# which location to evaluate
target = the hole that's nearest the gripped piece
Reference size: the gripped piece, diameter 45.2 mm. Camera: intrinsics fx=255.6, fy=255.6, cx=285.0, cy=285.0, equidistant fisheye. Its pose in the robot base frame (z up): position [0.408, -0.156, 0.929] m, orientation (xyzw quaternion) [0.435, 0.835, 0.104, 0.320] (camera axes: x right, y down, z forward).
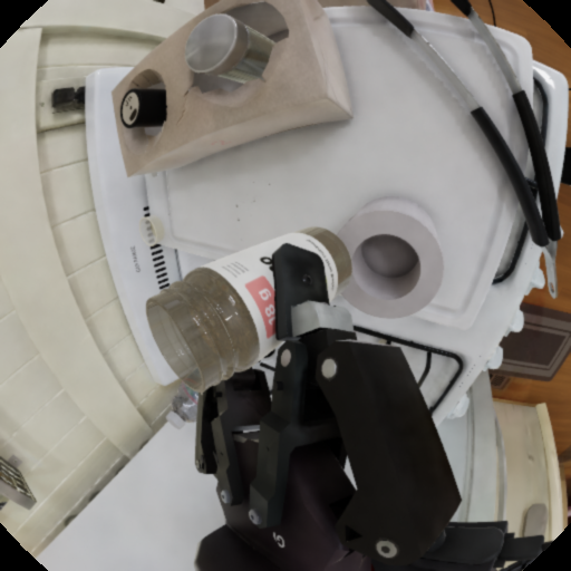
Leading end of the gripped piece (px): (320, 262)
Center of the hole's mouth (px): (385, 268)
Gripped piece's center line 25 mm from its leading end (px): (296, 275)
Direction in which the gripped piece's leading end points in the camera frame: [0.61, -0.36, 0.70]
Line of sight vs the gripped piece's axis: 35.9°
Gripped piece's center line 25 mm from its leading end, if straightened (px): (304, 280)
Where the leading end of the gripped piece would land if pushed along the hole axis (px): (332, 247)
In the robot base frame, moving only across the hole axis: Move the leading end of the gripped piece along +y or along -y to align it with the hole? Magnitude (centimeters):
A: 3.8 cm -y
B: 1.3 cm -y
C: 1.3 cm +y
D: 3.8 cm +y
D
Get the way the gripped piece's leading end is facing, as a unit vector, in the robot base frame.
[-0.05, 0.20, -0.98]
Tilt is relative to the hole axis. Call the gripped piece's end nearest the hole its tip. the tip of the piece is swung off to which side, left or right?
right
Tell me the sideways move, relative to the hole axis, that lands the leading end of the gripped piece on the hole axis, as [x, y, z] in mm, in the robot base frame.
[-11.7, 37.7, 0.0]
